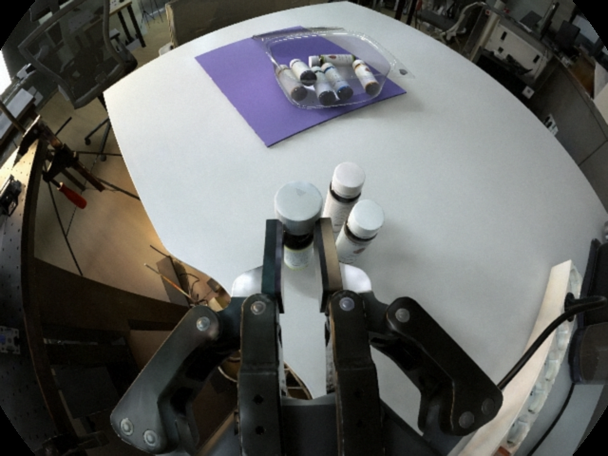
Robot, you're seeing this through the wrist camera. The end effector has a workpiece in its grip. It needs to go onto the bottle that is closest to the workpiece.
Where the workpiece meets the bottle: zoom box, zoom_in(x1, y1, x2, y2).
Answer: zoom_in(240, 170, 340, 270)
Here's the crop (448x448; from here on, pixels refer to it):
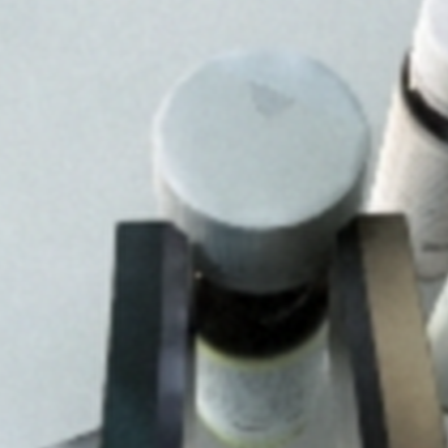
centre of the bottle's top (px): (256, 255)
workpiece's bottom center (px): (259, 201)
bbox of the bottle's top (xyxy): [197, 202, 314, 311]
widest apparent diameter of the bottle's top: 118 px
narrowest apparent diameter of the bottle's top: 108 px
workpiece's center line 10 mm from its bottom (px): (260, 152)
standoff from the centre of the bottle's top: 0.032 m
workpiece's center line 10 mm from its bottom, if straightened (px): (260, 157)
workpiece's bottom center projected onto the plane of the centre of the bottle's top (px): (258, 304)
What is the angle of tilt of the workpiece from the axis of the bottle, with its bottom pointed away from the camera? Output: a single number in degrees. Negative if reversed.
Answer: -3
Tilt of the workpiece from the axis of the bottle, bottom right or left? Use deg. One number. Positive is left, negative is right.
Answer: 0
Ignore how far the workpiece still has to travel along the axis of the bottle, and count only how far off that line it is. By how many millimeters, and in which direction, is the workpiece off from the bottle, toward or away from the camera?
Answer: 7 mm toward the camera
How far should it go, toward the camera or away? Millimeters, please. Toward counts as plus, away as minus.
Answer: -7 mm
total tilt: 3°
